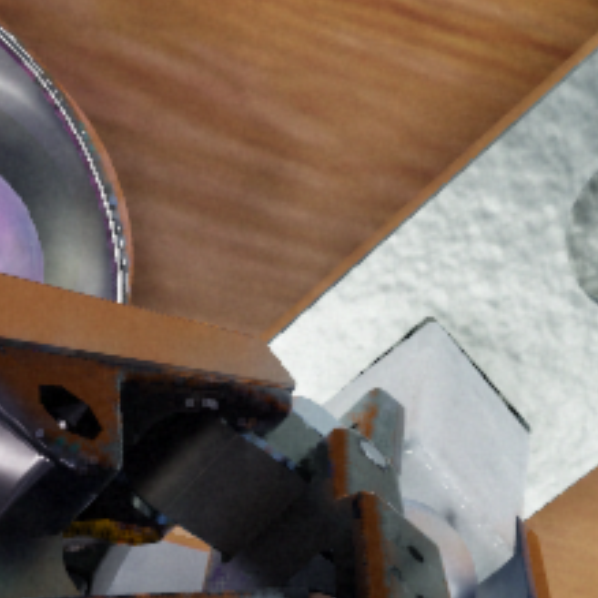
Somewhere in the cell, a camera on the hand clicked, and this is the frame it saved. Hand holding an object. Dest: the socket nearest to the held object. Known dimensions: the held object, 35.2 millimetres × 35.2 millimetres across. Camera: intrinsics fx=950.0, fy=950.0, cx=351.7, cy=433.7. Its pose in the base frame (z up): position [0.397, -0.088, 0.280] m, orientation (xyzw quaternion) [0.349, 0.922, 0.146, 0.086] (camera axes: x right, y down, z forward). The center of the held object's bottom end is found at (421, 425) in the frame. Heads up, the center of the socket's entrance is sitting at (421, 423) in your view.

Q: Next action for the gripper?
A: Tilt the object's back end 4 degrees right and 2 degrees closer to the camera, pivoting on its leading end. Roll it 2 degrees counterclockwise, as seen from its back end. Move the object 0.8 mm farther from the camera. Then guide it straight in.
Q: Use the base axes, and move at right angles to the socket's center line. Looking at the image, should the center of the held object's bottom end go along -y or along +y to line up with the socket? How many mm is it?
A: 0.6 mm +y
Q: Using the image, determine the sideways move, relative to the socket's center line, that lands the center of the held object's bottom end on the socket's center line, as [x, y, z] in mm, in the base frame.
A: [0.5, 0.6, 0.0]
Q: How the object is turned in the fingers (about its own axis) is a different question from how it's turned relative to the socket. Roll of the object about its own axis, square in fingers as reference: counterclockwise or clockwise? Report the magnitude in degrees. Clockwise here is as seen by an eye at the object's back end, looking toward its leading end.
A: 7 degrees clockwise
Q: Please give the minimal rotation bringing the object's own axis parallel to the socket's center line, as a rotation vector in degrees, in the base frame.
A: [-1, -5, 0]
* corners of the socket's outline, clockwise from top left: (309, 416), (430, 312), (535, 431), (413, 526)
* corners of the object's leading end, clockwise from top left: (311, 411), (434, 317), (534, 440), (409, 524)
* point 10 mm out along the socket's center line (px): (422, 438)
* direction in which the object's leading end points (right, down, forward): [0.13, -0.37, 0.92]
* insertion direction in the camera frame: [0.06, -0.33, 0.94]
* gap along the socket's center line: 3.5 mm
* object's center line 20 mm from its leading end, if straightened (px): (423, 457)
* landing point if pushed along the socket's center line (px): (421, 420)
